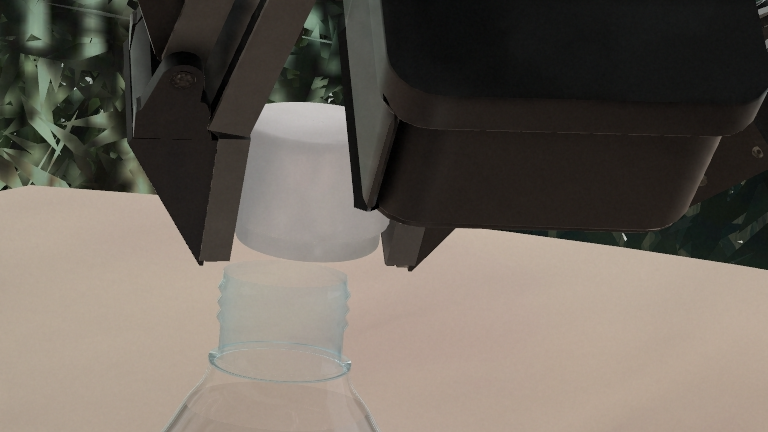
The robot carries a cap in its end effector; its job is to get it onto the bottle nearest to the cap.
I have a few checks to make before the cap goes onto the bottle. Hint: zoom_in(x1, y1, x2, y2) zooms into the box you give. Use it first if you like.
zoom_in(120, 70, 460, 410)
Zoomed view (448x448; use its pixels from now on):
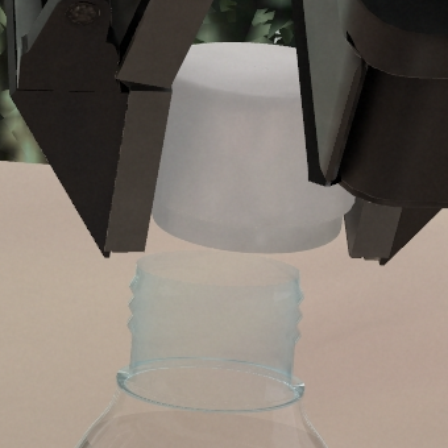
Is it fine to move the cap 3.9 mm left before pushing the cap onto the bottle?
Not yet. Tilt the cap's tail end 8° to the far side, pivoting on its bottom. Then make that move, and push it straight on.
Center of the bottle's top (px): [217, 281]
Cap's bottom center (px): [246, 222]
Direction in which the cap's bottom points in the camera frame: [-0.09, 0.95, 0.31]
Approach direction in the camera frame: [-0.07, 0.98, 0.18]
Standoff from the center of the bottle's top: 9.4 mm
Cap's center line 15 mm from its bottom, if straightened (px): [252, 125]
